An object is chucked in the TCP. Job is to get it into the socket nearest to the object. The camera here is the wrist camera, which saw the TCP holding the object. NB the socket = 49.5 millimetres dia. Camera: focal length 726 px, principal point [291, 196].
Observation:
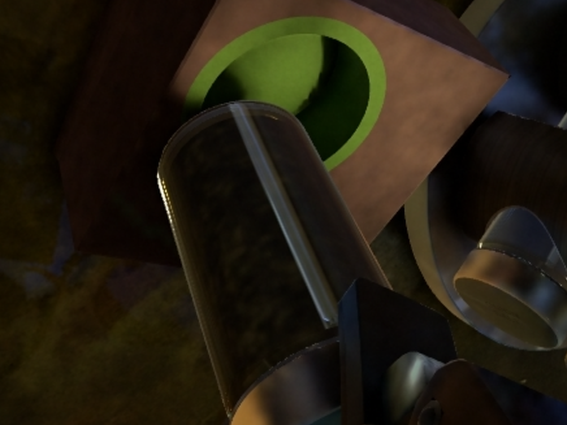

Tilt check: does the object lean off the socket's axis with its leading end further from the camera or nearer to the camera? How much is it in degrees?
1° further
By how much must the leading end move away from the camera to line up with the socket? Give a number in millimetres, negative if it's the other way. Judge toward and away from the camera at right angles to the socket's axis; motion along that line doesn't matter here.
-6.4
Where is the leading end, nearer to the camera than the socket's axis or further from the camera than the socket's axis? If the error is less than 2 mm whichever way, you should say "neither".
further
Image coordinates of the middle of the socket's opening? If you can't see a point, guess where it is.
[286, 112]
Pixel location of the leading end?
[232, 159]
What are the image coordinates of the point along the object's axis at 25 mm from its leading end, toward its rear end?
[258, 220]
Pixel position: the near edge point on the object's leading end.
[204, 106]
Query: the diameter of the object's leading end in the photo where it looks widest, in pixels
151
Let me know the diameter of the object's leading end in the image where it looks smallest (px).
110
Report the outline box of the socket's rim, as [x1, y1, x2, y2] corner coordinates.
[199, 33, 369, 180]
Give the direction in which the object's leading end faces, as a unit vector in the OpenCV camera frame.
[-0.32, -0.67, 0.67]
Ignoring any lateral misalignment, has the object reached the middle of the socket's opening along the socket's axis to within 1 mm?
yes
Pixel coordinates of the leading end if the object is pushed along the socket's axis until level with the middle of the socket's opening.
[232, 157]
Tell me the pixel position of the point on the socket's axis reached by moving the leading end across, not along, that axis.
[287, 114]
